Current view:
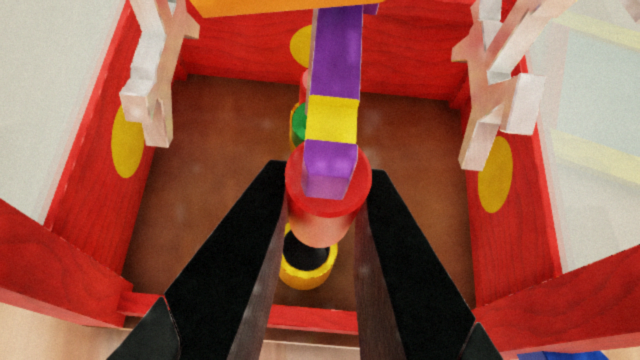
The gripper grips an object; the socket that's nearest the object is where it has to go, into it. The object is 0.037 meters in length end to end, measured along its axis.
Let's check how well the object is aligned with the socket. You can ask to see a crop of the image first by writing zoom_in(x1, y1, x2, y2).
zoom_in(240, 100, 470, 330)
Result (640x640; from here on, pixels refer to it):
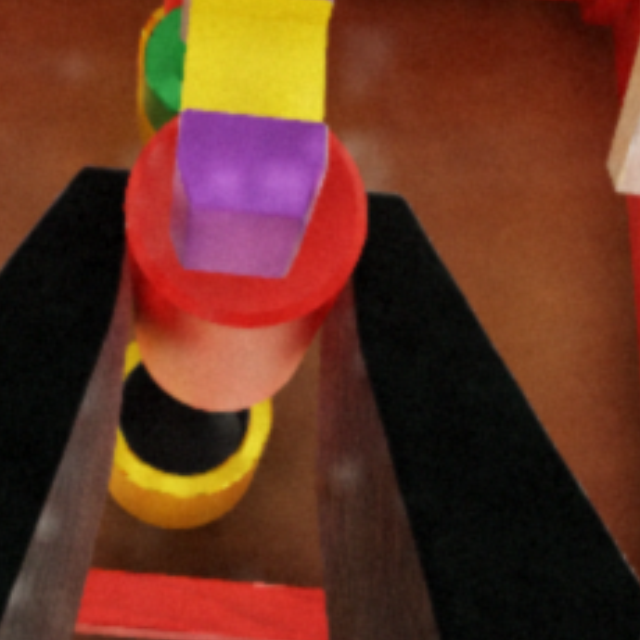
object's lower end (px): [220, 327]
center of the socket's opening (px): [184, 408]
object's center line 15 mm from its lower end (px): [230, 281]
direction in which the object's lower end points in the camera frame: [-0.05, 0.30, 0.95]
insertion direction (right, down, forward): [-0.07, 0.43, 0.90]
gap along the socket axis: 39 mm
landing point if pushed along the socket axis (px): [195, 447]
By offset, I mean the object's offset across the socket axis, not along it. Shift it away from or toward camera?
Away
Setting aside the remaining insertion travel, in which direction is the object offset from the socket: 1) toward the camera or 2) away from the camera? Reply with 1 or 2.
1
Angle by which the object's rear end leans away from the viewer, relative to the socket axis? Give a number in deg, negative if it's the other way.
-7.8
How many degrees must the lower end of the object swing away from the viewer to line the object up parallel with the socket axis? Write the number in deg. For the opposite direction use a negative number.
-7.8
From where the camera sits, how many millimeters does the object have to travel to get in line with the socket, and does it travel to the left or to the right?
2 mm, to the left
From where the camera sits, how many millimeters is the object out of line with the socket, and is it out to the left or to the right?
2 mm, to the right
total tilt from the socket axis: 7.8 degrees
